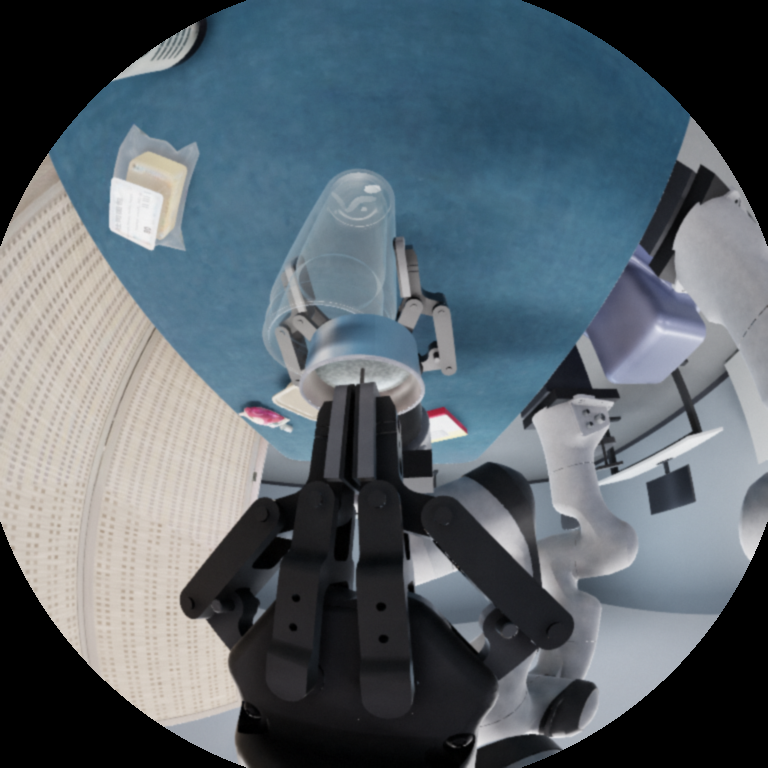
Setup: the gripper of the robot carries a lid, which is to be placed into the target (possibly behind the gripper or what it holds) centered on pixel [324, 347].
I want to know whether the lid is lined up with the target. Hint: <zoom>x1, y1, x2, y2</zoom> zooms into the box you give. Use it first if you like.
<zoom>190, 170, 490, 470</zoom>
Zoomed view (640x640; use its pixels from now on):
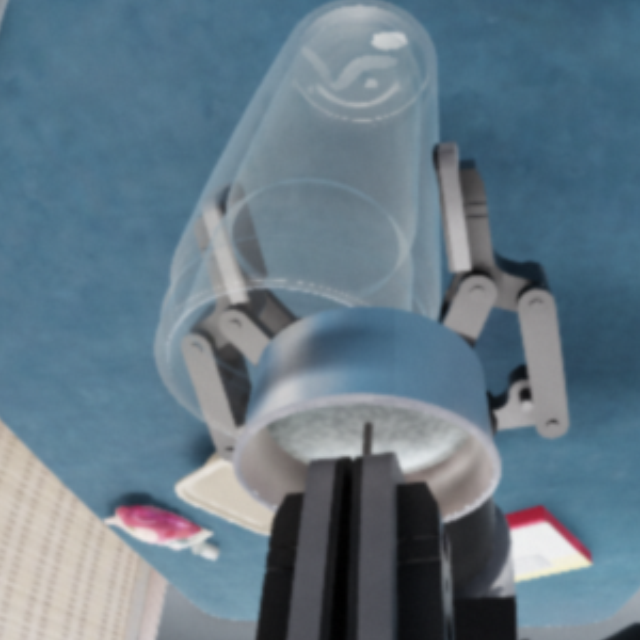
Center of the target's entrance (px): [287, 378]
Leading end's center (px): [369, 387]
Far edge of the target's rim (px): [285, 442]
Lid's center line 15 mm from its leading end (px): [367, 448]
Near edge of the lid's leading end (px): [388, 306]
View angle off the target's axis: 53°
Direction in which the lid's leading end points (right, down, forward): [-0.01, -0.86, 0.52]
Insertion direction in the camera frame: [0.02, -0.86, 0.51]
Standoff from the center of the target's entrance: 5 mm
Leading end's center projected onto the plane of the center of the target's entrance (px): [371, 369]
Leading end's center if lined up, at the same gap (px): [284, 396]
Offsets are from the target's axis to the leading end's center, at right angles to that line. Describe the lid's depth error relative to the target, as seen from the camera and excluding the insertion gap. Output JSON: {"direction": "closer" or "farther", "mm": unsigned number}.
{"direction": "closer", "mm": 7}
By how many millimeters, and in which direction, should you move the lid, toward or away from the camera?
7 mm away from the camera
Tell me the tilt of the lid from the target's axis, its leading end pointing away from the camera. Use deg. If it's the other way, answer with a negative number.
+1
